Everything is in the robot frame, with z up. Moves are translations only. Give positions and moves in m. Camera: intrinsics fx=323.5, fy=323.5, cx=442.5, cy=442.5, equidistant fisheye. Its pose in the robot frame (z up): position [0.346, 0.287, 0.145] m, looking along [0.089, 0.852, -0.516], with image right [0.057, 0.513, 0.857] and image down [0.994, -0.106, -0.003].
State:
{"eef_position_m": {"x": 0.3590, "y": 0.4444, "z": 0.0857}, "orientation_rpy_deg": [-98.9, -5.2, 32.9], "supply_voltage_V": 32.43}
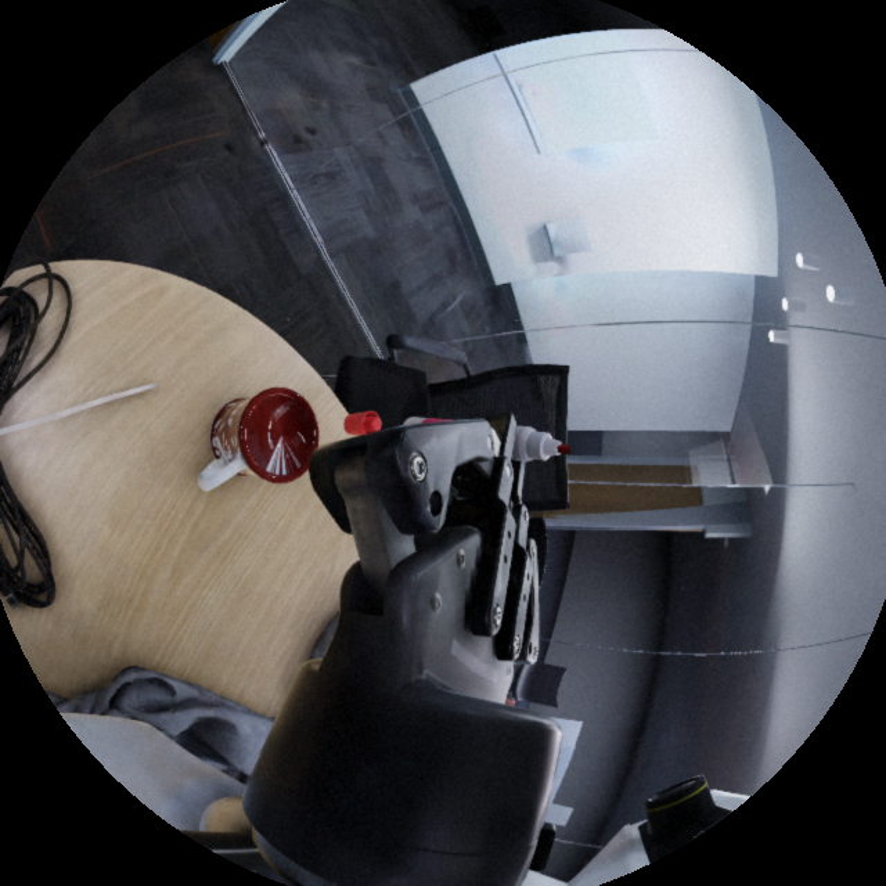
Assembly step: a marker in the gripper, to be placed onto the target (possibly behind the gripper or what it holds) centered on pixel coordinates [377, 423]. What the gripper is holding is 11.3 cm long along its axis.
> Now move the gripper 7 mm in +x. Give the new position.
{"x": 0.3660, "y": 0.4444, "z": 0.0857}
